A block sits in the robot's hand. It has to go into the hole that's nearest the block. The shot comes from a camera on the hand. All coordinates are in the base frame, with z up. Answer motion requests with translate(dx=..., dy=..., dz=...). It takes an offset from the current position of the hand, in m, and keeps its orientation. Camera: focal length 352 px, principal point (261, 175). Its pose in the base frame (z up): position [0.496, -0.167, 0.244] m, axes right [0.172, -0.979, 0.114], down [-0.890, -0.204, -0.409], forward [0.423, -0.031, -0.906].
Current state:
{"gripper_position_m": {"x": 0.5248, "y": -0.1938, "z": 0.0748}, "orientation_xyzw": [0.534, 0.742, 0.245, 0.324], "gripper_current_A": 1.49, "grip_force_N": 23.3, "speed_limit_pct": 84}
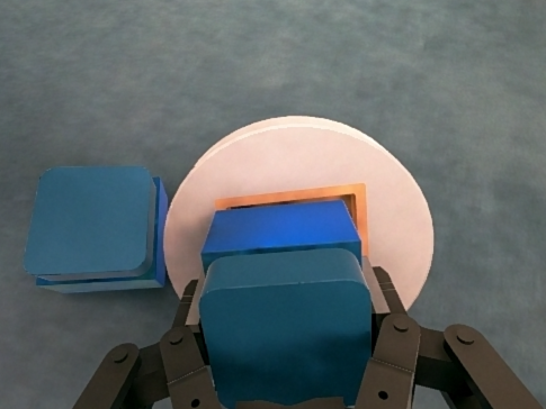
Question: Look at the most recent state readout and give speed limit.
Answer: 84%
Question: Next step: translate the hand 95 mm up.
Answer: translate(dx=0.0000, dy=0.0000, dz=0.0950)
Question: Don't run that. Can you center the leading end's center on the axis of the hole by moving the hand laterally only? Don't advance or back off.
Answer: translate(dx=0.0016, dy=-0.0059, dz=0.0016)
